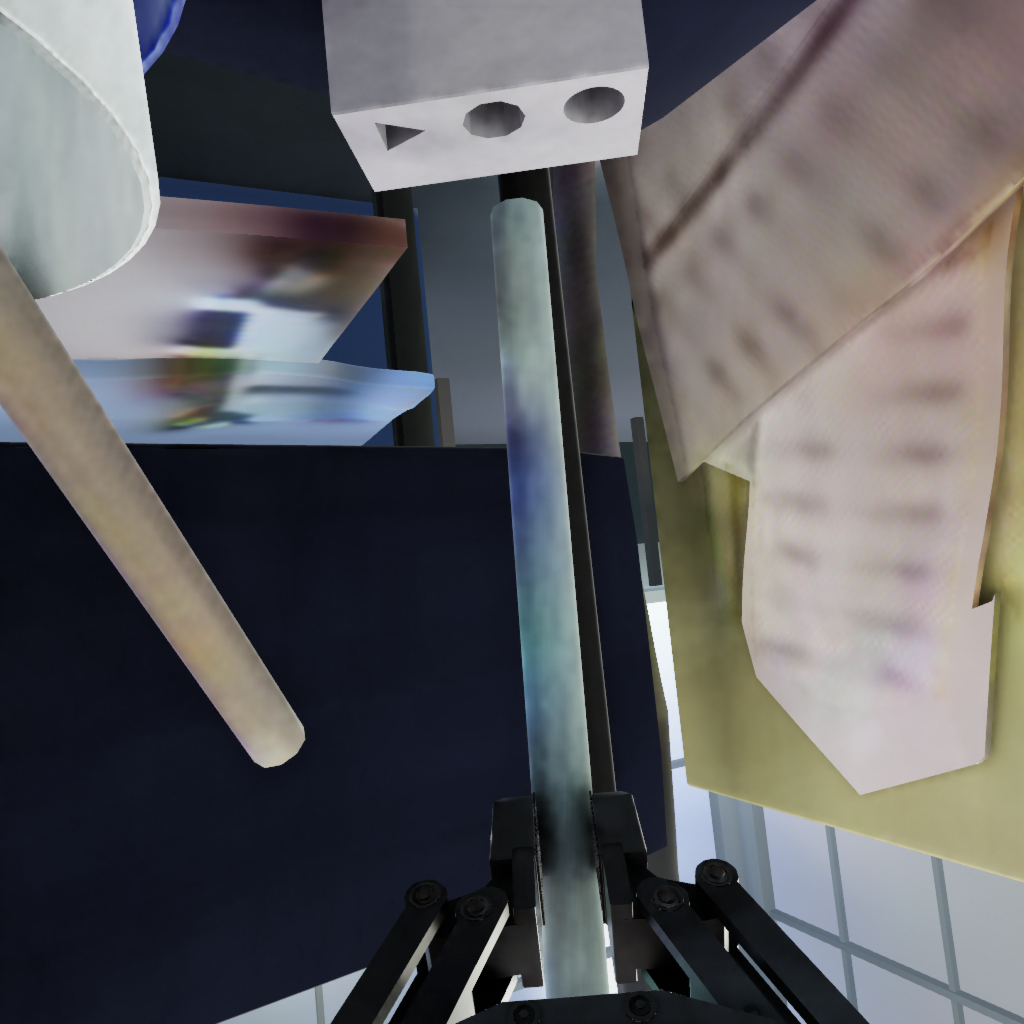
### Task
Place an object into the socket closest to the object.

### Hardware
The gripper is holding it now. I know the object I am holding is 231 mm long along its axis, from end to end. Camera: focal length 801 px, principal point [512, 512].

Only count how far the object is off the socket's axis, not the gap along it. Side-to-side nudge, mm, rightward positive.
-3 mm
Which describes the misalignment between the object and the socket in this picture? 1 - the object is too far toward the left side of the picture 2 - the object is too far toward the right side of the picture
2
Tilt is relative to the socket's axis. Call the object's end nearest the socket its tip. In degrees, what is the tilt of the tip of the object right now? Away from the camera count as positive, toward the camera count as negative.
+6°
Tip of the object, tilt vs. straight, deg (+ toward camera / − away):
-6°
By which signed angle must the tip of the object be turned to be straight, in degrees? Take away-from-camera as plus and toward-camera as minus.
-6°
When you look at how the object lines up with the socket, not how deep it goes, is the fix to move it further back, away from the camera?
No
